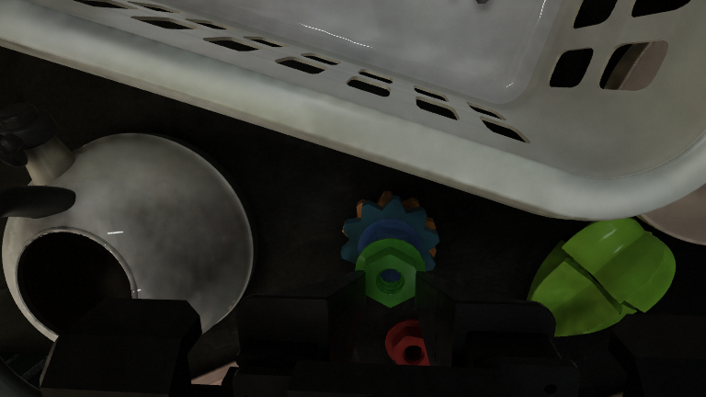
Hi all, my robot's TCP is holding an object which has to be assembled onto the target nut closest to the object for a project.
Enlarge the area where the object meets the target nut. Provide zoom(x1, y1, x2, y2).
zoom(350, 230, 450, 330)
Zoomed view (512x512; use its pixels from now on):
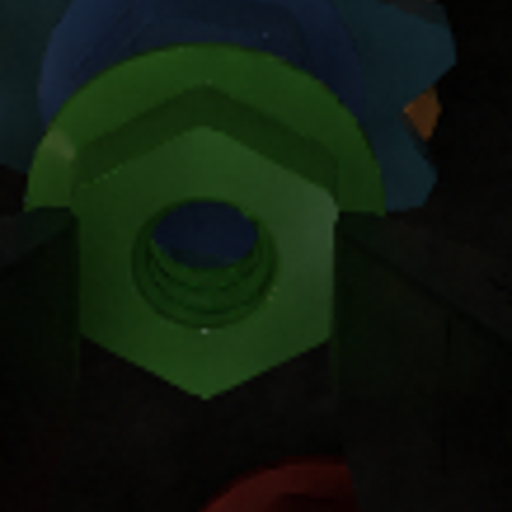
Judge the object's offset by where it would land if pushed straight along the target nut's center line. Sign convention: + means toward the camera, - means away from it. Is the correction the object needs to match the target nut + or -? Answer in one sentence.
The correction is +.
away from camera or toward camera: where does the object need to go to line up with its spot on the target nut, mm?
toward camera, 2.9 mm
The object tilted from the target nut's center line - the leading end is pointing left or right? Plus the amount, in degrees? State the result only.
Right, 1 degree
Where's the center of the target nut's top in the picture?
(201, 141)
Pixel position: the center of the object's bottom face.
(204, 205)
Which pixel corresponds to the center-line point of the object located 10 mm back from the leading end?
(203, 253)
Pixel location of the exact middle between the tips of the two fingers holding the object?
(221, 247)
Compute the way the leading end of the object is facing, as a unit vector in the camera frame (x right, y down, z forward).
[0.09, -0.27, 0.96]
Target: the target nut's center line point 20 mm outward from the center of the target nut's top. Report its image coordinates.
(202, 228)
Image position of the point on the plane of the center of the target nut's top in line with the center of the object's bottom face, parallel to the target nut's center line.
(203, 168)
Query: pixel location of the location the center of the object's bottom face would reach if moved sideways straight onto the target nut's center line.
(201, 176)
